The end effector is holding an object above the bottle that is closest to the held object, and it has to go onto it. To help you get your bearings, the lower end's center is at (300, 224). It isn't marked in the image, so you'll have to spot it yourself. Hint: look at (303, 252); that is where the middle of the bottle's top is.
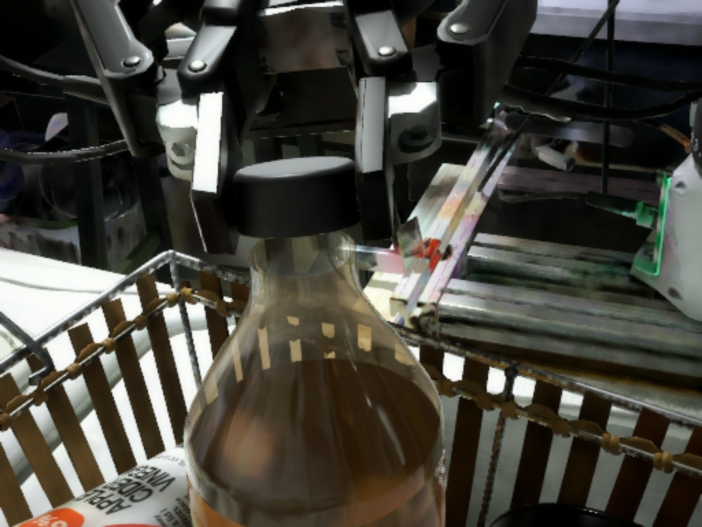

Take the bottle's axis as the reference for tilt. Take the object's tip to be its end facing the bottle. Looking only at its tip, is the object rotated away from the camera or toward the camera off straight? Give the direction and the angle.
Toward the camera, 18°
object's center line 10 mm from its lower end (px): (295, 182)
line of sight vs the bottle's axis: 59°
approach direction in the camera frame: [0.05, 0.85, 0.52]
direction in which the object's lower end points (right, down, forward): [0.09, 0.97, 0.24]
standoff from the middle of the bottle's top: 7.4 mm
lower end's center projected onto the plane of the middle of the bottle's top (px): (302, 251)
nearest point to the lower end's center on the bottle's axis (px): (300, 225)
